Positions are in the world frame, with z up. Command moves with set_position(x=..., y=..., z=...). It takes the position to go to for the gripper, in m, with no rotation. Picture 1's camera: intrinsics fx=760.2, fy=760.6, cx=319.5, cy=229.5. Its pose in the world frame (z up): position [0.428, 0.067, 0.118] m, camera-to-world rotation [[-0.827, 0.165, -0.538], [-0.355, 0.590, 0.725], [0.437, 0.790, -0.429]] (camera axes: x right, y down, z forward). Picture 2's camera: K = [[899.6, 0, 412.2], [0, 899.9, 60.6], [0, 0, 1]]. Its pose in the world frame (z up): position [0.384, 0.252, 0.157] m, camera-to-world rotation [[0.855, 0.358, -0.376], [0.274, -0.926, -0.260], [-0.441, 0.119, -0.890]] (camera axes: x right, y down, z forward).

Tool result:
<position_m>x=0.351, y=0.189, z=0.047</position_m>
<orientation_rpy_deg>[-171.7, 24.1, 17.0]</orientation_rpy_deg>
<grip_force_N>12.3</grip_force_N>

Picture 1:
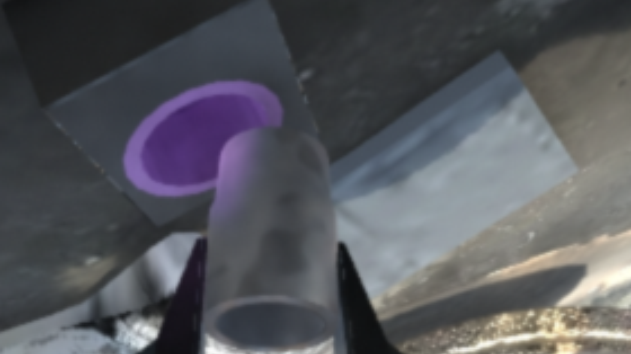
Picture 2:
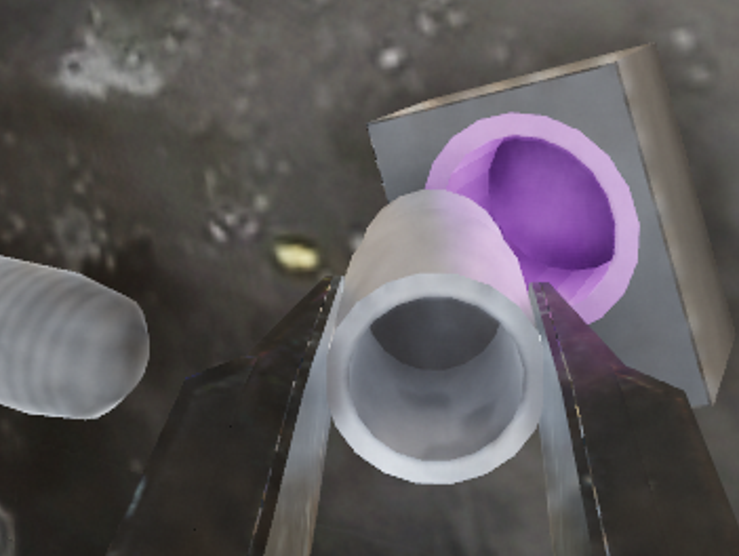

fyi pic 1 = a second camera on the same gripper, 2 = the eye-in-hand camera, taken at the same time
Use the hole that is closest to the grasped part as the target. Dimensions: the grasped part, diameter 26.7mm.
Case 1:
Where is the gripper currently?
x=0.351, y=0.189, z=0.047

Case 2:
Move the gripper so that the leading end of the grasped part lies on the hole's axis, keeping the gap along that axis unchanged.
set_position(x=0.361, y=0.196, z=0.047)

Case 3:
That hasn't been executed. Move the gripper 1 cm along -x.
set_position(x=0.341, y=0.189, z=0.047)
